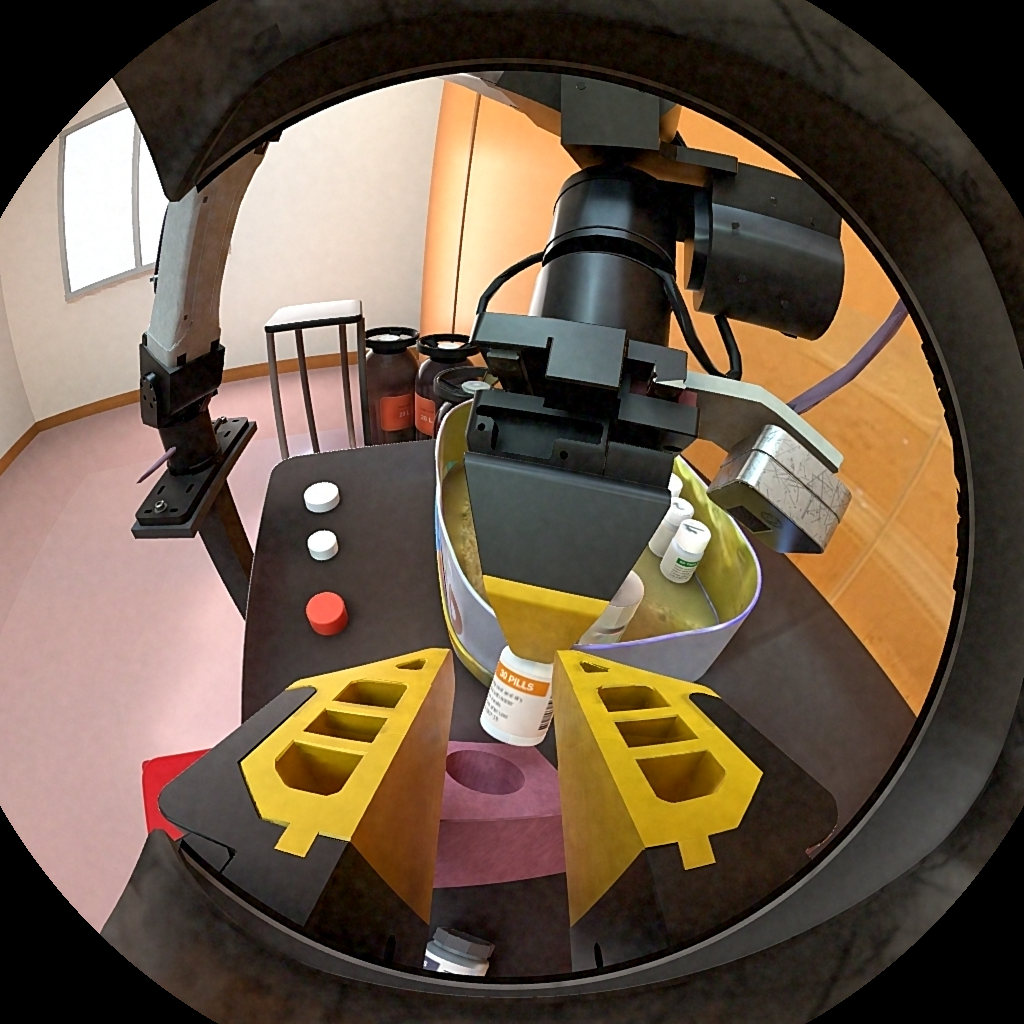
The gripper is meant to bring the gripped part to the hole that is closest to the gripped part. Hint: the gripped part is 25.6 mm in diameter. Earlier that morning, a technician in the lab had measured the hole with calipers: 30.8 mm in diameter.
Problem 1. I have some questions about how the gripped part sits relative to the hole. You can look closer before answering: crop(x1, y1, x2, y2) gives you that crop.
crop(410, 630, 640, 860)
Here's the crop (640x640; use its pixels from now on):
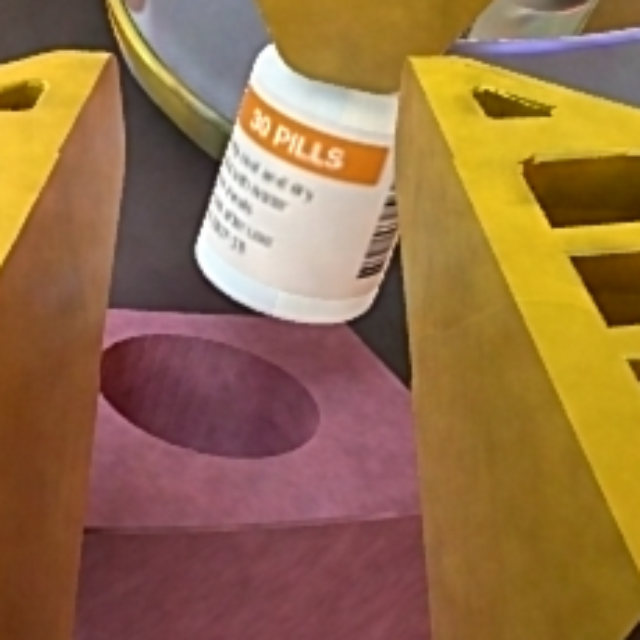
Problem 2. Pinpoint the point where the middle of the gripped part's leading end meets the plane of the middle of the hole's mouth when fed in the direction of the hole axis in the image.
(255, 366)
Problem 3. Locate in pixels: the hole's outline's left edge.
(97, 357)
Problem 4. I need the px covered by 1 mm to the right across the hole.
7.5
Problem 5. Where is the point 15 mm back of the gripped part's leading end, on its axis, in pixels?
(315, 186)
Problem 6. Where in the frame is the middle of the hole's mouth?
(207, 392)
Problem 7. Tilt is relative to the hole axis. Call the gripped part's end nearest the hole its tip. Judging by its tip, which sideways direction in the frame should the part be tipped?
Right
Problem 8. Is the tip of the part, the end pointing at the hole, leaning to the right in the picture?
No
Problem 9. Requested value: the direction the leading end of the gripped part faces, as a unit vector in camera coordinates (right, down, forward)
[-0.29, 0.96, -0.03]
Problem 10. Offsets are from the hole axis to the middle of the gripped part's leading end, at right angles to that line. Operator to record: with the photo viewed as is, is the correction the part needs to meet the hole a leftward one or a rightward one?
Leftward
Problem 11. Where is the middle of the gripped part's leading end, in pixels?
(283, 277)
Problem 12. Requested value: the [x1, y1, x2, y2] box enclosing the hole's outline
[94, 333, 319, 458]
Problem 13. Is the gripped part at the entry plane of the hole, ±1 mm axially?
No
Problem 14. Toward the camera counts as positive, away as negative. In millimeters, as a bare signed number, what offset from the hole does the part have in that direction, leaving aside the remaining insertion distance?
-11.0
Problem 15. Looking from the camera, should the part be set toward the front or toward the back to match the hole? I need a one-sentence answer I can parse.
It should be set toward the front.
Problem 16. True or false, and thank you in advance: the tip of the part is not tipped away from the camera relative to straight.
False
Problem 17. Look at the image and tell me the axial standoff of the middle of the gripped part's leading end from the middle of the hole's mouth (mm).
15.4
